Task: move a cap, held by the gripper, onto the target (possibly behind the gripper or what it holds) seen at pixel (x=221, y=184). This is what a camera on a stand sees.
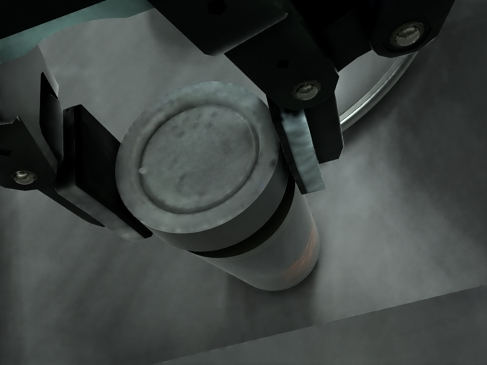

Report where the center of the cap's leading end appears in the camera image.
(210, 176)
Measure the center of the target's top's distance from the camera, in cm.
13.3 cm
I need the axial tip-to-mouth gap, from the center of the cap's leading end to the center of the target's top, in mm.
9 mm
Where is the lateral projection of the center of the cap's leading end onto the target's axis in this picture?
(211, 173)
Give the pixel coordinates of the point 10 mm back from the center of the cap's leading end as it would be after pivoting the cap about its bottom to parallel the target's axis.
(198, 162)
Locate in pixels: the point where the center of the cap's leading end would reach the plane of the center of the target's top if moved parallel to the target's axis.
(220, 186)
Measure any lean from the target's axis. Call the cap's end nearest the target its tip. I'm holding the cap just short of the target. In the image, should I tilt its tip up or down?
Up
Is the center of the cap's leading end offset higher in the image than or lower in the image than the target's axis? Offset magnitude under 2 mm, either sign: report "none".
none
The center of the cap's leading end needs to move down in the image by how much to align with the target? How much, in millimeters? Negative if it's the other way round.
-1
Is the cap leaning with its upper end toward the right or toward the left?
Its upper end is leaning toward the left.
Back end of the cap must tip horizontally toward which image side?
Right
